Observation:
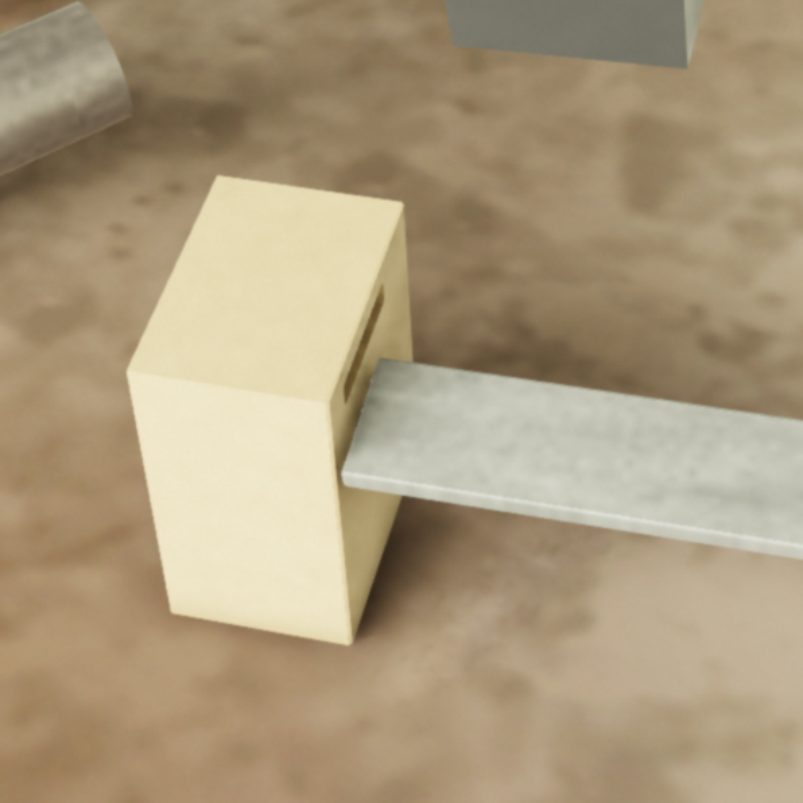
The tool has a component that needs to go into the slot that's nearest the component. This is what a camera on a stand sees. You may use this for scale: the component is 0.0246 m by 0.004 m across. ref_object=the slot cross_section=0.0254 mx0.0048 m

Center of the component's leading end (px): (360, 420)
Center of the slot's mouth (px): (364, 342)
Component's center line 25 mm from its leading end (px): (504, 442)
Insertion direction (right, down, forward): [-0.97, -0.15, 0.19]
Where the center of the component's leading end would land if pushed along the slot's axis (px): (352, 419)
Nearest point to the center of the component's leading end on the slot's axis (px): (372, 343)
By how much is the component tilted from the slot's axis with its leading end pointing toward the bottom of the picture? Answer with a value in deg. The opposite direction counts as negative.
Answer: 1
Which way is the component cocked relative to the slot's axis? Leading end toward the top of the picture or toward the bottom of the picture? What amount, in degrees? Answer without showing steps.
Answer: 1 degree down
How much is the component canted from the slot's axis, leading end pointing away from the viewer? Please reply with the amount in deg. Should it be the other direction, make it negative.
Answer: 2
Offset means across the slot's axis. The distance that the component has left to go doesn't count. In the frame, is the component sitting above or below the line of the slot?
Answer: Below
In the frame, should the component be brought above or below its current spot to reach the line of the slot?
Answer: Above
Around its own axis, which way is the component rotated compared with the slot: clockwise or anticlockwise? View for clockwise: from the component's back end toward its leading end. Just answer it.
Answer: Anticlockwise
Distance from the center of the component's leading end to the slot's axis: 13.1 mm
